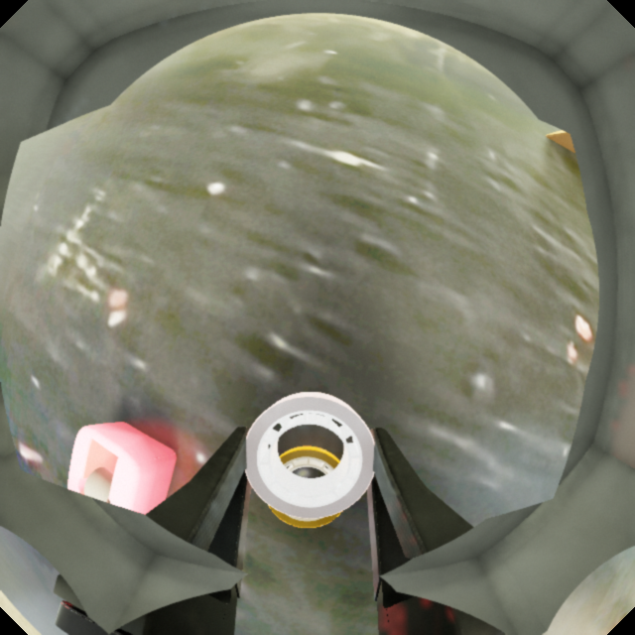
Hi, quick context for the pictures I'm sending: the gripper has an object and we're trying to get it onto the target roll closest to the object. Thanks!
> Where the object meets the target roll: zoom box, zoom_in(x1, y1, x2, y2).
zoom_in(190, 290, 460, 560)
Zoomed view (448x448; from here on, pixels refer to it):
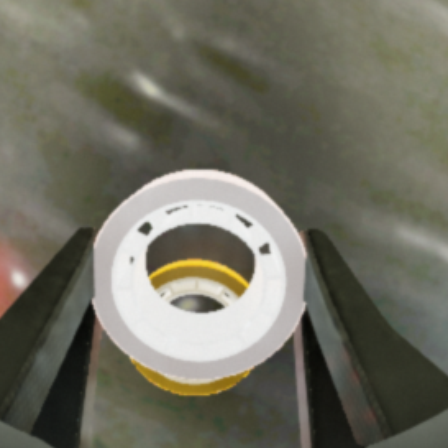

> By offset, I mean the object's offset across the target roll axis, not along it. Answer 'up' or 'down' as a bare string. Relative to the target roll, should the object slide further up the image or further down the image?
down

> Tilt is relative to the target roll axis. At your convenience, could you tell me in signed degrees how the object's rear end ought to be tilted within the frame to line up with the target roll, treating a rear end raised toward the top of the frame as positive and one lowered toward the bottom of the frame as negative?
+8°

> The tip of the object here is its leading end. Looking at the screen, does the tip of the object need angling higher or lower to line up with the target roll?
Lower
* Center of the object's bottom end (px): (200, 262)
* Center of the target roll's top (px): (194, 332)
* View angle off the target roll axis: 15°
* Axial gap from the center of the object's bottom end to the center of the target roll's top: 32.0 mm
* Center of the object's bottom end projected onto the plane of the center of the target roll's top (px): (202, 249)
